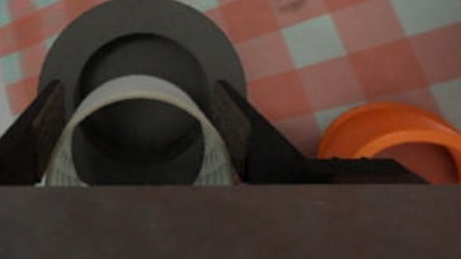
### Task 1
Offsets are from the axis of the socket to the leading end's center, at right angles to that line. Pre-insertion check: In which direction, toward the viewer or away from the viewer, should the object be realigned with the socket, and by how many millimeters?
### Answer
Toward the viewer, 20 mm

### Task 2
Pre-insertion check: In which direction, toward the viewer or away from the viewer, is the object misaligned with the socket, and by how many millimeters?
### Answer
Away from the viewer, 20 mm

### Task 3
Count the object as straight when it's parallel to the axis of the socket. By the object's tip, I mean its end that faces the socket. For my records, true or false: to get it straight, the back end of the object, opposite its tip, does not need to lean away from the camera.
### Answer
False

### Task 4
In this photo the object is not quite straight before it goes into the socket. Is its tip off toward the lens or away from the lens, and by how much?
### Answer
Away from the lens, 6°

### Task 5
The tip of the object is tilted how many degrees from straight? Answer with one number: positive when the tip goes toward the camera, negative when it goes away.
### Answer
-6°

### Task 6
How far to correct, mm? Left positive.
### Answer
-4 mm

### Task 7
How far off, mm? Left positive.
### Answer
4 mm
